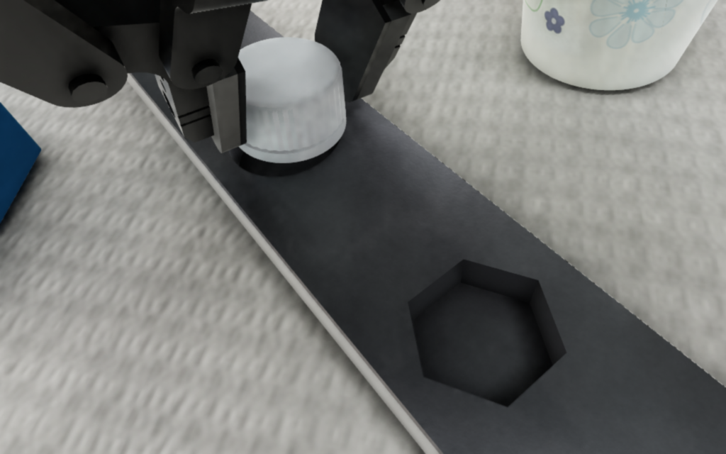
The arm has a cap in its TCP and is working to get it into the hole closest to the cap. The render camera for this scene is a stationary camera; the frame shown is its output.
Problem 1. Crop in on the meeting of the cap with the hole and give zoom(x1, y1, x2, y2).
zoom(150, 0, 390, 240)
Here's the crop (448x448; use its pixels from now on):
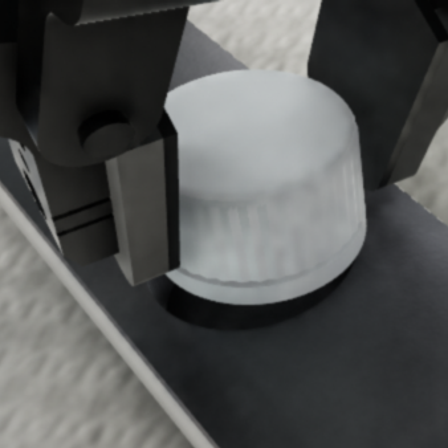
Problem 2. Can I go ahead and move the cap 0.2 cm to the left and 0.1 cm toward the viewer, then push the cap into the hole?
No. Tilt the cap's top 5.0 degrees to the left, pivoting on its leading end. Then make that move, and guide it straight in.
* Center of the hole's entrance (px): (251, 248)
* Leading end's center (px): (260, 231)
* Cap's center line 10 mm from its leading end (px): (250, 176)
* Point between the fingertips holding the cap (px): (248, 150)
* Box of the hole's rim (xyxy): [144, 175, 358, 330]
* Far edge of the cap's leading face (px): (241, 168)
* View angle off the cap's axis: 50.6 degrees
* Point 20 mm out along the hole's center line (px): (218, 139)
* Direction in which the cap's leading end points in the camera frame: [0.02, 0.62, 0.79]
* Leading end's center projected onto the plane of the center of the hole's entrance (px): (262, 239)
